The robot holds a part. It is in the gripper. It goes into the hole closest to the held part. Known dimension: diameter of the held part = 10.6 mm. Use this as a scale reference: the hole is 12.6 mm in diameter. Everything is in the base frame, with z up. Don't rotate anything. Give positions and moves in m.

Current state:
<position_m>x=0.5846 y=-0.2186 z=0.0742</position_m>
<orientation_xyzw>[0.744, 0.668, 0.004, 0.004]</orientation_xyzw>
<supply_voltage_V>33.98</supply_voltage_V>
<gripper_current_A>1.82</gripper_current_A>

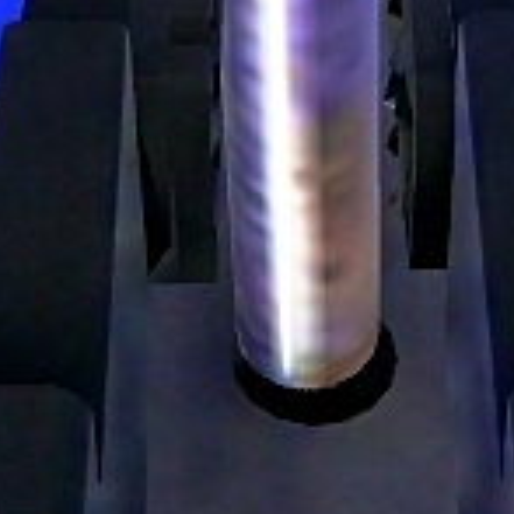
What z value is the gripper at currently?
0.0742 m
